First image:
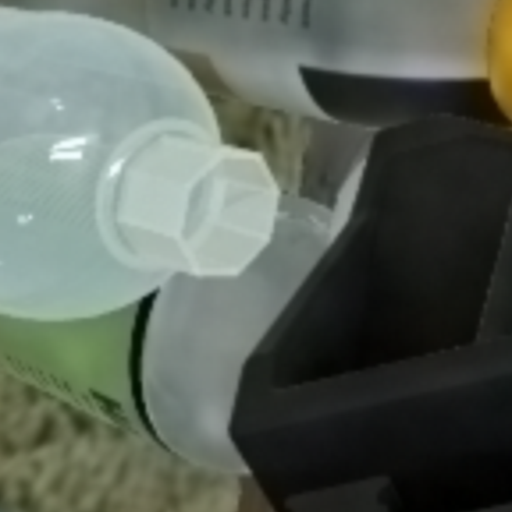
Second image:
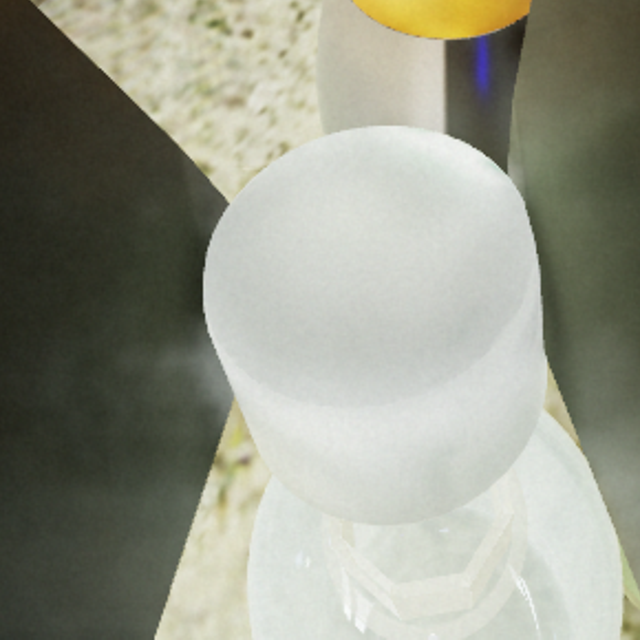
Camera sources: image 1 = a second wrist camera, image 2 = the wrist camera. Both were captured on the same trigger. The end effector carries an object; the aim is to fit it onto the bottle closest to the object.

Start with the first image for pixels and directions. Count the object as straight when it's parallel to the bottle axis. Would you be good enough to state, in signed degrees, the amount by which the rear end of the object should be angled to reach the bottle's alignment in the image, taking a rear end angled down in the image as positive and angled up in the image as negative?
+10°
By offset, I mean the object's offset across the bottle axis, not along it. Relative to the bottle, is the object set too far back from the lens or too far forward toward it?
Too far back from the lens, 1.8 mm.
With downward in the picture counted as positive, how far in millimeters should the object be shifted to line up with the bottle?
+2.2 mm
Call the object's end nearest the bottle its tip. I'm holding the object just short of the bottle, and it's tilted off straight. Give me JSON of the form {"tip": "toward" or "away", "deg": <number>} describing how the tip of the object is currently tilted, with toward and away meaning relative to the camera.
{"tip": "toward", "deg": 5}
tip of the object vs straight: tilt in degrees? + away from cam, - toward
-5°
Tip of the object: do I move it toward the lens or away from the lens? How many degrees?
Away from the lens, 5°
